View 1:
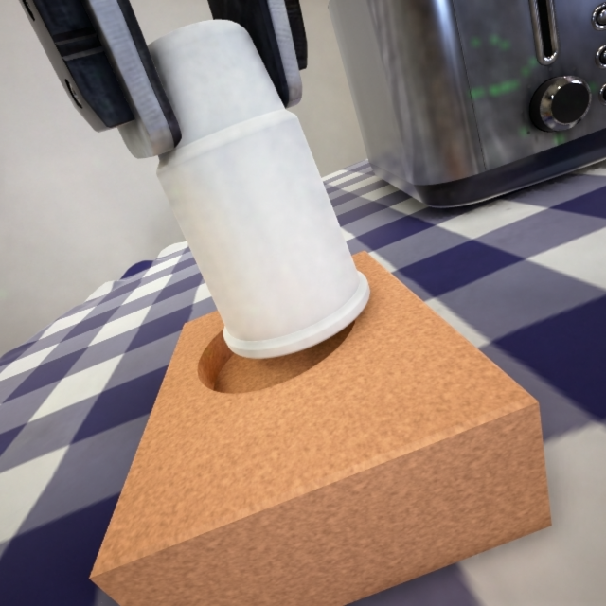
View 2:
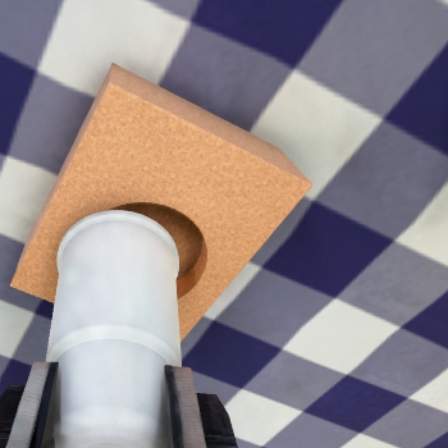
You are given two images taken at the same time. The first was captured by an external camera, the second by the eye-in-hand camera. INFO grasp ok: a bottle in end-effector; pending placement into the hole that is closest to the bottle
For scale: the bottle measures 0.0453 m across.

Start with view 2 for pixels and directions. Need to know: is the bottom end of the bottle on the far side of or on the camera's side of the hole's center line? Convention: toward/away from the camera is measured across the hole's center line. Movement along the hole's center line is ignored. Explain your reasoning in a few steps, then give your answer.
View 2: leading end at [117, 260], hole at [140, 259]
View 1: leading end at [297, 312], hole at [275, 332]
Let g be the gap along the axis, d the offset away from view 2's camera, and s the offset to the right in view 2
s ≈ -8.8 mm
In view 2 it looks 0.1 mm out along the axis: 0.61 g + 0.79 d + 0.04 s = 0.1
In view 1 it looks 2.7 mm out along the axis: 0.89 g + 0.42 d - 0.16 s = 2.7
Solving: g = 1.9 mm, d = -0.9 mm
Final answer: Camera's side
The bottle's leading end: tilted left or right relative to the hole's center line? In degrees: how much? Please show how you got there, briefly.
Leading end at [117, 260]
50 mm back along its center line: [112, 377]
If it were straight, that would be at [115, 376]
The difference has a component of 2.3 px left
At about 3.73 px/mm, that's 2.3 / 3.73 = 0.6 mm
Its rear end leans asin(0.6 / 50) = 1° that way, so its leading end points right
Final answer: 1° right
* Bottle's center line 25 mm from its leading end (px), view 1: [265, 235]
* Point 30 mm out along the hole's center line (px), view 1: [231, 240]
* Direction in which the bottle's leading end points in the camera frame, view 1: [0.35, 0.85, 0.40]
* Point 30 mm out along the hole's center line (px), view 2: [144, 317]
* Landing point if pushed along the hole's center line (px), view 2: [117, 257]
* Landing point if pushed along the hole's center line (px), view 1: [299, 317]
